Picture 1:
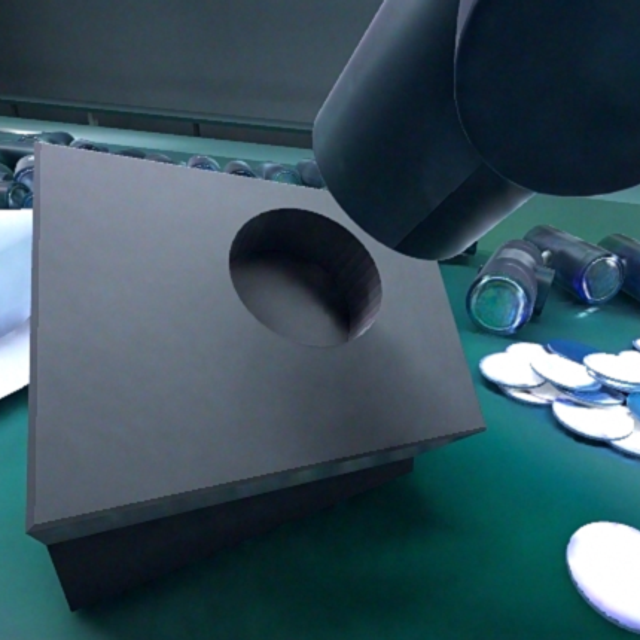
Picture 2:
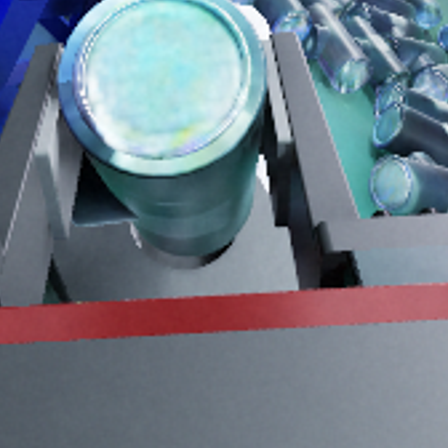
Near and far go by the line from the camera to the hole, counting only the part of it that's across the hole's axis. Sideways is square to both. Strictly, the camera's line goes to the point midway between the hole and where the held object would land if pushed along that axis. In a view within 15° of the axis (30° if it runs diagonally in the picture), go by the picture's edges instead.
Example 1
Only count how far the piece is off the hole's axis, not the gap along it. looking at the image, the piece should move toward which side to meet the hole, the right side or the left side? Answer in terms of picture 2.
the left side
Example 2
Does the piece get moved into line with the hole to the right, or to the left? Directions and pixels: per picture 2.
left
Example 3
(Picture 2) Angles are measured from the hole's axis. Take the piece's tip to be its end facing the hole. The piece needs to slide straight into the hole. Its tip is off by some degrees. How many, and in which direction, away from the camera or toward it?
3.5 degrees, away from the camera.
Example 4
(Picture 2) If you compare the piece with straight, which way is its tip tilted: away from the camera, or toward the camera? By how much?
Away from the camera, 3.5 degrees
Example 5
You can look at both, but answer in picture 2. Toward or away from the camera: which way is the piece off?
Toward the camera
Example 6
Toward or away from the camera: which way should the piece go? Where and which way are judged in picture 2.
Away from the camera
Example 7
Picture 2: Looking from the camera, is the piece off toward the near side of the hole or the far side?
Near side
